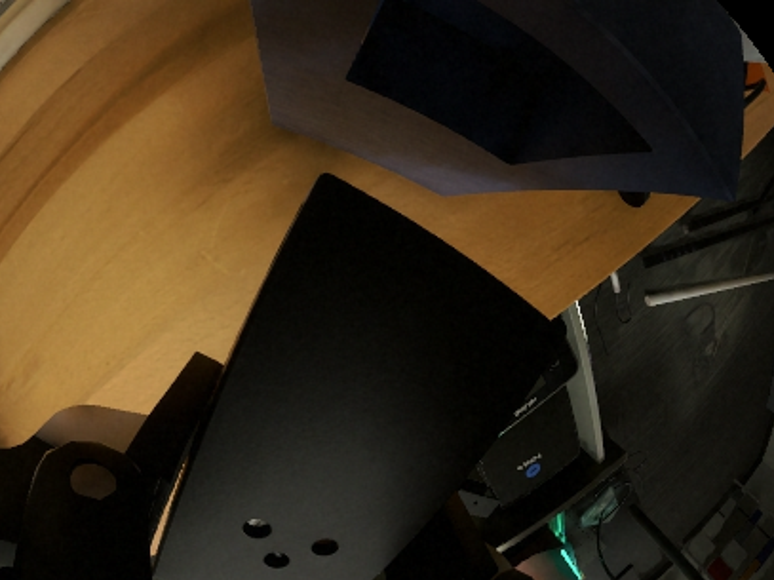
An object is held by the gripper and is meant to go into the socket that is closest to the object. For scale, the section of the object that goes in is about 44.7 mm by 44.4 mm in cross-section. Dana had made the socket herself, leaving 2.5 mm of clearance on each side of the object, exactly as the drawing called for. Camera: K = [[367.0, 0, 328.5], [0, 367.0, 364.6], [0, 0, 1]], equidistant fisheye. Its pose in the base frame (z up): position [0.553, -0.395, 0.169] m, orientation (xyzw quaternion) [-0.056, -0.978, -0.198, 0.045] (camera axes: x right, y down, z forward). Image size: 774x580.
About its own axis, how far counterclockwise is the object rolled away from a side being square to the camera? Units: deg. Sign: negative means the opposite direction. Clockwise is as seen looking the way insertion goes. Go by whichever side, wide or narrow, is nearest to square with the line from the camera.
-19

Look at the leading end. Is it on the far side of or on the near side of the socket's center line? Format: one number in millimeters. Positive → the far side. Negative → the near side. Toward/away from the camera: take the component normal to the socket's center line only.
-0.8

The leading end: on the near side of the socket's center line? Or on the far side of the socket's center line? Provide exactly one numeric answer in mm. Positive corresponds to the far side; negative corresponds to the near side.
-0.8

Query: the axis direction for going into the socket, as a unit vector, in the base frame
[-0.45, -0.89, 0.00]

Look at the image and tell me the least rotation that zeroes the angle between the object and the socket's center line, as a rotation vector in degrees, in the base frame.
[2, -1, 7]

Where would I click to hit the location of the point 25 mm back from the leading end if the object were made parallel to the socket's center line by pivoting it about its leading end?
(368, 361)

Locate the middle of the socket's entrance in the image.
(479, 94)

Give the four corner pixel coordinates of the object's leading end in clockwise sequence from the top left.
(322, 168), (569, 335), (461, 278), (308, 189)

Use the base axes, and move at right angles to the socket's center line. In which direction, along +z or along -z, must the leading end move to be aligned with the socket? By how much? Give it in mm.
0.8 mm -z

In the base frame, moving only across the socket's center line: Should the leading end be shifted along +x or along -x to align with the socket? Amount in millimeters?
0.2 mm -x

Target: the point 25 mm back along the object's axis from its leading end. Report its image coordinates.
(355, 354)

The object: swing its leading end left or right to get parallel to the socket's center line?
left

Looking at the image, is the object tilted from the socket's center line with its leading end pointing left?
no

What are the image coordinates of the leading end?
(420, 242)

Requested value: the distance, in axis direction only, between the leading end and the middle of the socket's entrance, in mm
34.1

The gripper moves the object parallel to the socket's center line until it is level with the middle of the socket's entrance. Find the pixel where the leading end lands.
(480, 93)

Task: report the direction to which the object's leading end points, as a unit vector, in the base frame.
[-0.55, -0.84, 0.03]
